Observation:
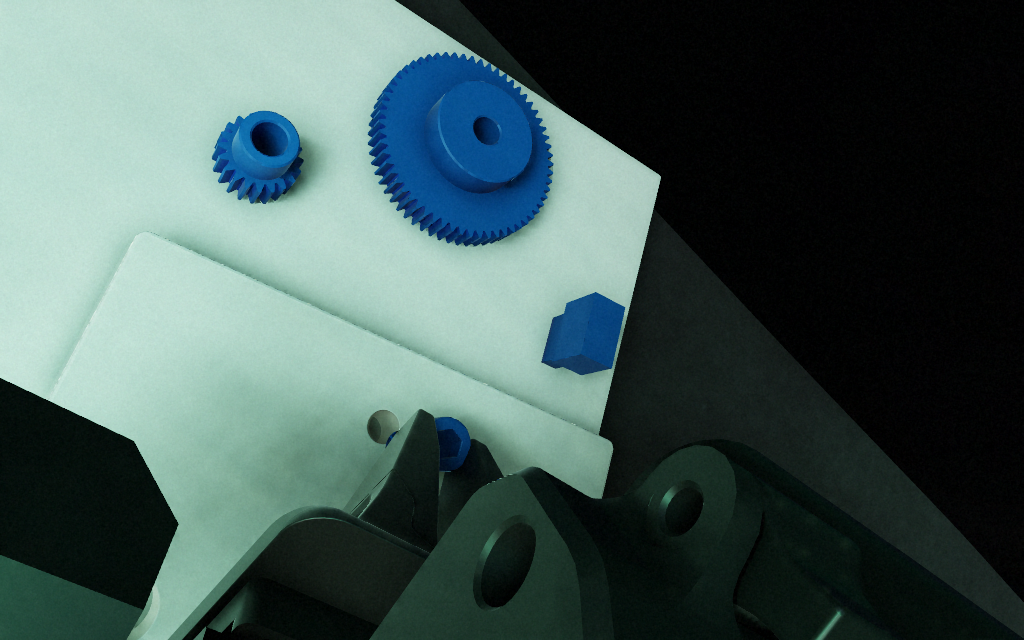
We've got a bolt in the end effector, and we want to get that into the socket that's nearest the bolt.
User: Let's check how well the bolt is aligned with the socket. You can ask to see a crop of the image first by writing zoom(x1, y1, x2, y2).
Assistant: zoom(360, 370, 500, 510)
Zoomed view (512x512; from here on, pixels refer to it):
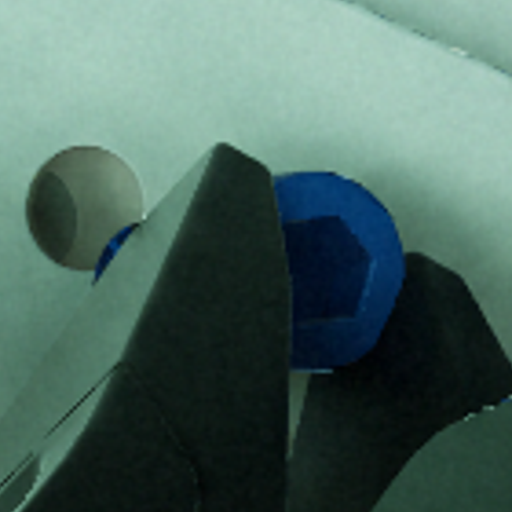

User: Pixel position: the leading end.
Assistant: (143, 278)

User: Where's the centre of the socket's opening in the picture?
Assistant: (86, 207)

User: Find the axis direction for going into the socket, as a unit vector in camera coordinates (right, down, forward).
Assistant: [-0.50, 0.19, 0.84]

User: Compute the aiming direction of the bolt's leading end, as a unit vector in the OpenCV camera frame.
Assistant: [-0.52, 0.16, 0.84]

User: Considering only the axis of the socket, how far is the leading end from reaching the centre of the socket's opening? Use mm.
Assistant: 5 mm

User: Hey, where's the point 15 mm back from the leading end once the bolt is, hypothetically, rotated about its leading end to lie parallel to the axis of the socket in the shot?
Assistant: (227, 267)

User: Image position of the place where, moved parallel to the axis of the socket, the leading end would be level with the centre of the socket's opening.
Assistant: (117, 282)

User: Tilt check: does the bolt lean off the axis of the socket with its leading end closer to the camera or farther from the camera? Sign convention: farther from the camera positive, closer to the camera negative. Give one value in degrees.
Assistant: -1

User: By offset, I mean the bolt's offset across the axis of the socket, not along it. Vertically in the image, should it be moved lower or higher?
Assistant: Higher

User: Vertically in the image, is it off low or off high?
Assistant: Low

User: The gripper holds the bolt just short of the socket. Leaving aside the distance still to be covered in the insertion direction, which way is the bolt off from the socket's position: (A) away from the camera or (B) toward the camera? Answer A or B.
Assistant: A

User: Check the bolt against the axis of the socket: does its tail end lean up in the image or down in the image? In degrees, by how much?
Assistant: 2° down

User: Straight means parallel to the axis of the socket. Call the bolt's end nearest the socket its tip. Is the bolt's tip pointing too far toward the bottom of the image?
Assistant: No

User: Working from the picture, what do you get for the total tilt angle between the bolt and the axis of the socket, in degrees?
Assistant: 2

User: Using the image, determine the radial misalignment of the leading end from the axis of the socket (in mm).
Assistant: 6
